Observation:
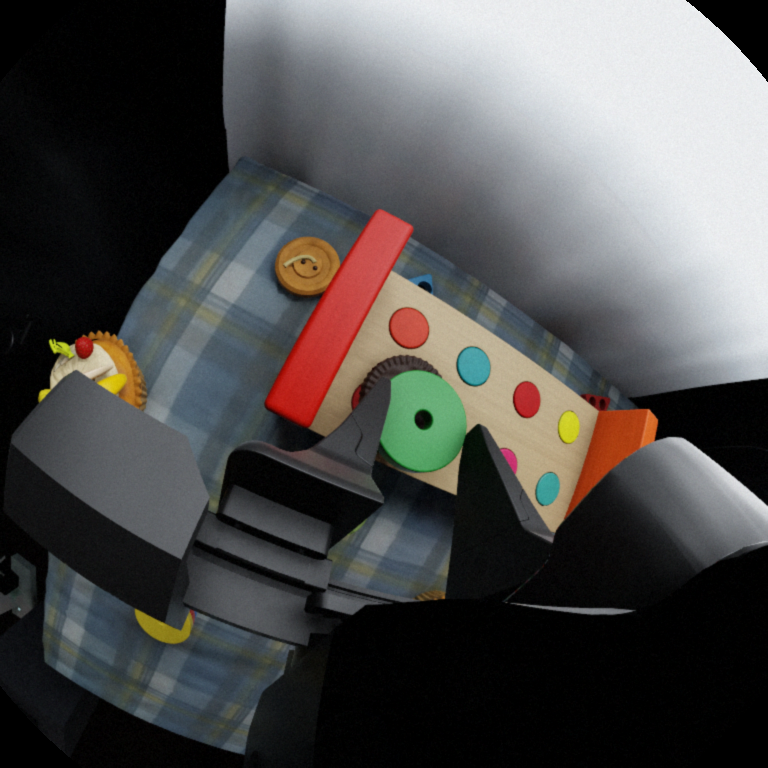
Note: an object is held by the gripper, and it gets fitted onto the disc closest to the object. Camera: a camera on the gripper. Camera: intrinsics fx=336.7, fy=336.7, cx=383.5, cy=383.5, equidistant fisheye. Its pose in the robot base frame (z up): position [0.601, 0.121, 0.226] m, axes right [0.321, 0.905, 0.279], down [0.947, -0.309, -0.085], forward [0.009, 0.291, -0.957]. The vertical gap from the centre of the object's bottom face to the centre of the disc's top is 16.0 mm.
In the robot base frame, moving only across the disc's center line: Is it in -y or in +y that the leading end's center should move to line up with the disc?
+y
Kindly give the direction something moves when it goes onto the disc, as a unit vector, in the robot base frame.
[0.00, 0.00, -1.00]
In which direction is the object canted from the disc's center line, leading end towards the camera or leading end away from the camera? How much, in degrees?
towards, 5°
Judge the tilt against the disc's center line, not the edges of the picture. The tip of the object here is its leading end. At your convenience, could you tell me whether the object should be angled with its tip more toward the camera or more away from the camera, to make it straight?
Away
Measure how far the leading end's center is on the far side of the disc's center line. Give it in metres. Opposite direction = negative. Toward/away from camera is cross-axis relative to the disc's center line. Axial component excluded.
-0.0026
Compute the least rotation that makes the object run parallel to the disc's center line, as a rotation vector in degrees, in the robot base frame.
[8, 9, 0]
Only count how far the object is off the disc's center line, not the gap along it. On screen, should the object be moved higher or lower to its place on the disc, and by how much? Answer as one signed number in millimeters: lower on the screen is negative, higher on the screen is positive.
+9.9 mm
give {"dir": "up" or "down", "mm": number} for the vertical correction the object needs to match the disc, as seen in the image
{"dir": "up", "mm": 9.9}
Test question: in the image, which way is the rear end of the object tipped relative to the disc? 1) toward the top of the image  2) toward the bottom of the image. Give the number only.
1
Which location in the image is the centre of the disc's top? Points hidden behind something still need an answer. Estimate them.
(408, 401)
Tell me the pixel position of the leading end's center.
(415, 423)
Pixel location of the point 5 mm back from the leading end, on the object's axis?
(420, 421)
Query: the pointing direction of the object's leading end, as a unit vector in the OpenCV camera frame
[-0.35, 0.27, 0.90]
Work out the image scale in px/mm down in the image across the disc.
2.1
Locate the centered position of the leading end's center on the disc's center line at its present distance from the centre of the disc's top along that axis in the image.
(420, 400)
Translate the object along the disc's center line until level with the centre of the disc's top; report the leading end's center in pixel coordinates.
(403, 422)
